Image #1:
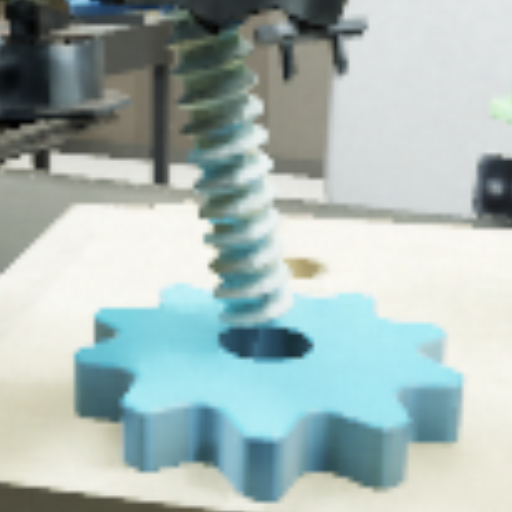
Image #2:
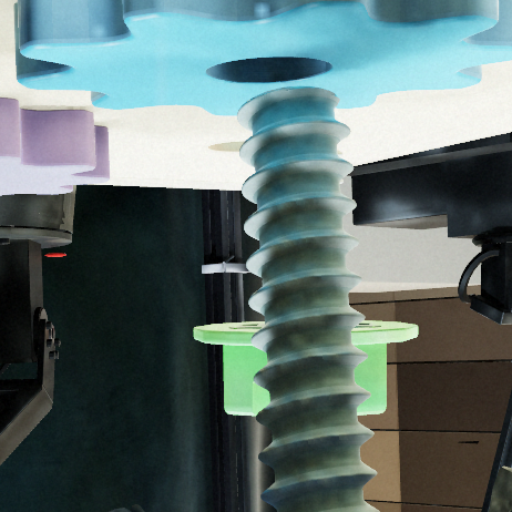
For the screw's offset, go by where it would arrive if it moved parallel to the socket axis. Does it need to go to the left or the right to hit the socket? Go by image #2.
left

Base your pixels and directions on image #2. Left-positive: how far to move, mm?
1.8 mm

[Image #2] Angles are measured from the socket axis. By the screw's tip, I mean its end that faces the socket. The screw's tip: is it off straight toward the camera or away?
Away, by 11°.

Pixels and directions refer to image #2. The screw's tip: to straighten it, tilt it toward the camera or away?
Toward, by 11°.

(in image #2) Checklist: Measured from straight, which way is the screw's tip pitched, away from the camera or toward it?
The tip is pitched 11° away from the camera.

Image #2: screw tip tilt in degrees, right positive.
-2

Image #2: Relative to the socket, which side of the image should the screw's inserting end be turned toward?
Right
